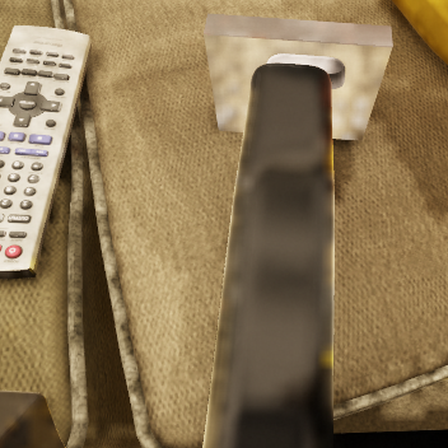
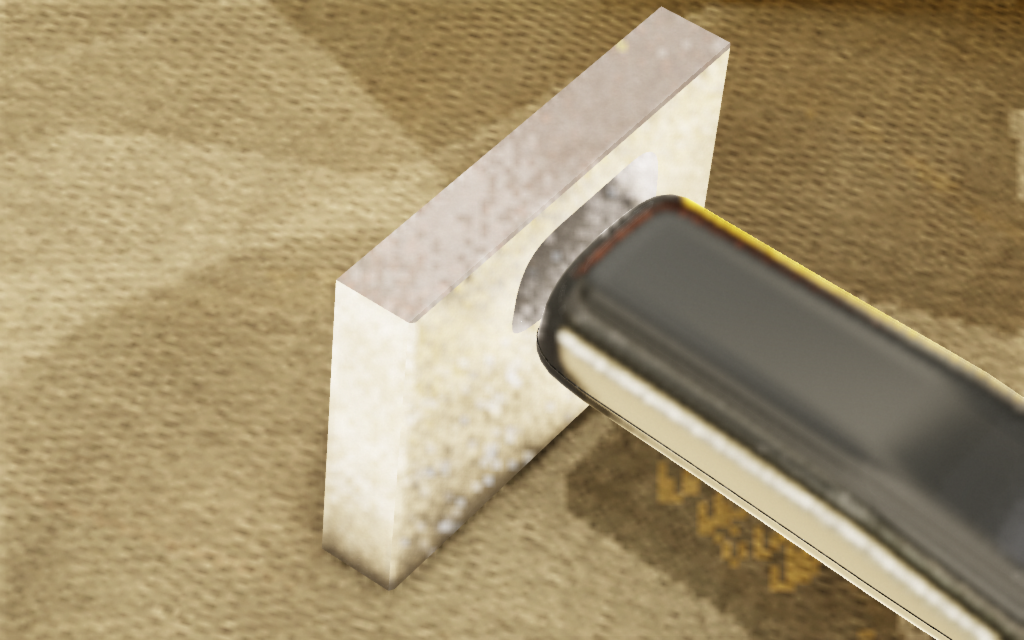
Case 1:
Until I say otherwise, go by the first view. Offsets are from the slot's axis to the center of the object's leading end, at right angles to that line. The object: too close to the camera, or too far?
Too close
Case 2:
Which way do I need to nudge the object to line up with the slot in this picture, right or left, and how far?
Right, 7.0 mm
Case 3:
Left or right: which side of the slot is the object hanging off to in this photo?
left
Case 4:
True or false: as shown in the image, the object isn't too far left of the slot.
False
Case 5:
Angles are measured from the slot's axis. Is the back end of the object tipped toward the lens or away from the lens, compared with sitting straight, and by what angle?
Away from the lens, 4°
